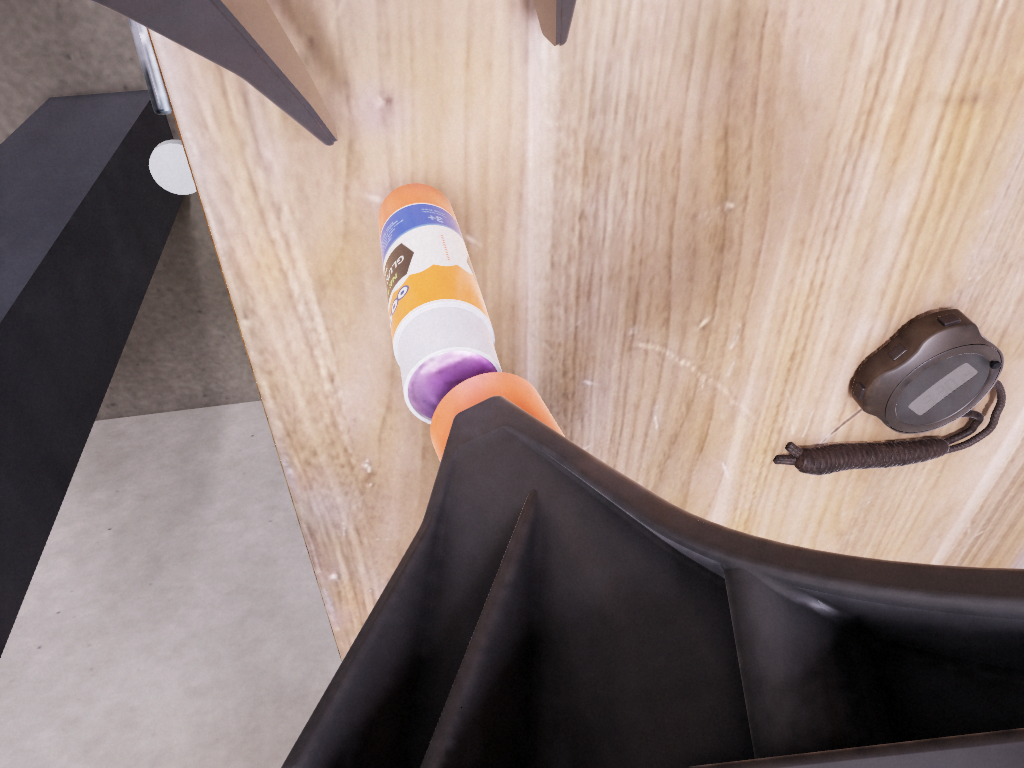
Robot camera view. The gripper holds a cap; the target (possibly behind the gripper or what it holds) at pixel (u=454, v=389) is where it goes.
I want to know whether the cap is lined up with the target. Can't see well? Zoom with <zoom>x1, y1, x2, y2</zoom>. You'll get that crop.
<zoom>310, 240, 600, 530</zoom>
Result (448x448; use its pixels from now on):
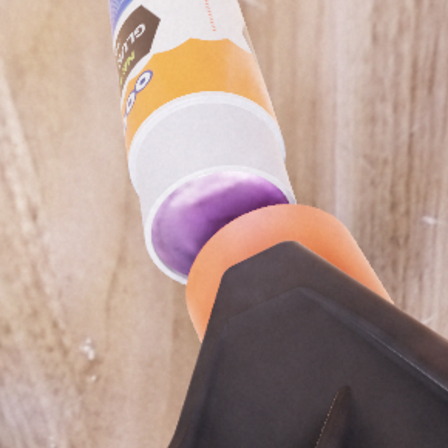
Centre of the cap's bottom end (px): (274, 281)
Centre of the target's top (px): (223, 230)
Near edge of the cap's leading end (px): (256, 208)
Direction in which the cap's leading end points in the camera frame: [-0.31, -0.51, 0.80]
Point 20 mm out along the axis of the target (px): (242, 317)
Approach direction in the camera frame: [-0.20, -0.61, 0.77]
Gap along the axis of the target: 12 mm
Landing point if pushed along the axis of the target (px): (261, 232)
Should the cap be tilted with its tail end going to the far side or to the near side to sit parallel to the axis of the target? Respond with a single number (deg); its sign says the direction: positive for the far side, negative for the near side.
5
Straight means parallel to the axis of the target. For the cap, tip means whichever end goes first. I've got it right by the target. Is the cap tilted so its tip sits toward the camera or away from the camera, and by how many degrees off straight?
Tip away from the camera, 5°
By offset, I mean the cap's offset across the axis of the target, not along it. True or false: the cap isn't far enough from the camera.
False
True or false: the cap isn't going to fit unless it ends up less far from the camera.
True
